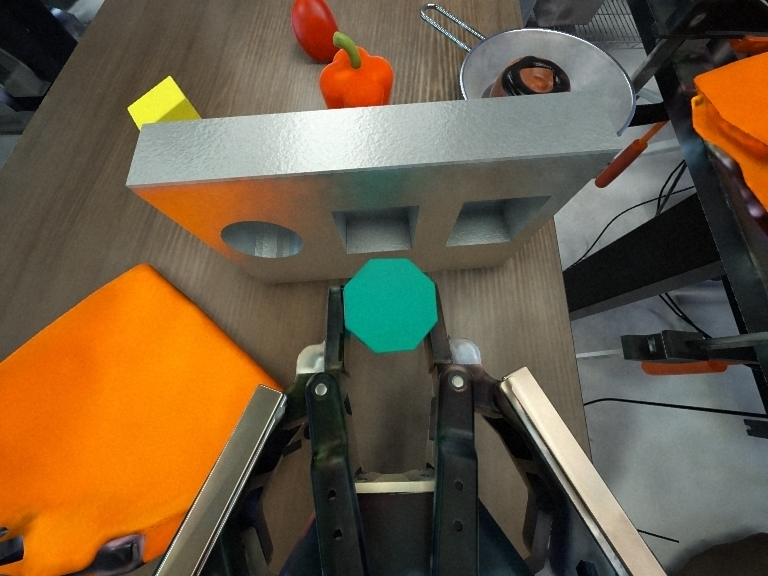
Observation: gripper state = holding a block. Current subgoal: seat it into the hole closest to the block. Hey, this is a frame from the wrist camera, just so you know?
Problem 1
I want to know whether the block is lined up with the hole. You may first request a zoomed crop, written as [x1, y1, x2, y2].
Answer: [300, 170, 500, 370]
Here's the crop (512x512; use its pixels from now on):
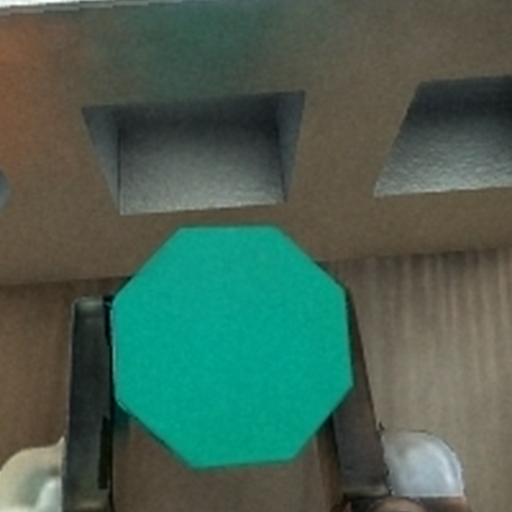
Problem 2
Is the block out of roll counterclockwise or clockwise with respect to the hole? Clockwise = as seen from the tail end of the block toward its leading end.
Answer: Clockwise
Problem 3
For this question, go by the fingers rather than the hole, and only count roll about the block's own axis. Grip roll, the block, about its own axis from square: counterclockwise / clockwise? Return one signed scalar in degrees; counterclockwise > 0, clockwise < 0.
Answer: -11
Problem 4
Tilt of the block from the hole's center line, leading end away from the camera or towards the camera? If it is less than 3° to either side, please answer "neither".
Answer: Towards
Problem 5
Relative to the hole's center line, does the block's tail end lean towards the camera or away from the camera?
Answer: Away
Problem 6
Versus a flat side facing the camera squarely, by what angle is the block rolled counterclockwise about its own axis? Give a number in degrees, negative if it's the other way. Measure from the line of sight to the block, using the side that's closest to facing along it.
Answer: -10
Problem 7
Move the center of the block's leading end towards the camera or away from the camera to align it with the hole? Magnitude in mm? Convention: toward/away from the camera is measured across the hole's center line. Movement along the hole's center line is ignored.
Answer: Towards, 0.3 mm
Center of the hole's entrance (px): (198, 162)
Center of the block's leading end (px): (207, 252)
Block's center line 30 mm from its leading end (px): (217, 416)
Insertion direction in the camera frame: [-0.07, -0.95, 0.31]
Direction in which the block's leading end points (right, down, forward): [-0.06, -0.99, 0.12]
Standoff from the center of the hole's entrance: 18.7 mm
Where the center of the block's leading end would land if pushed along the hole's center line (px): (201, 162)
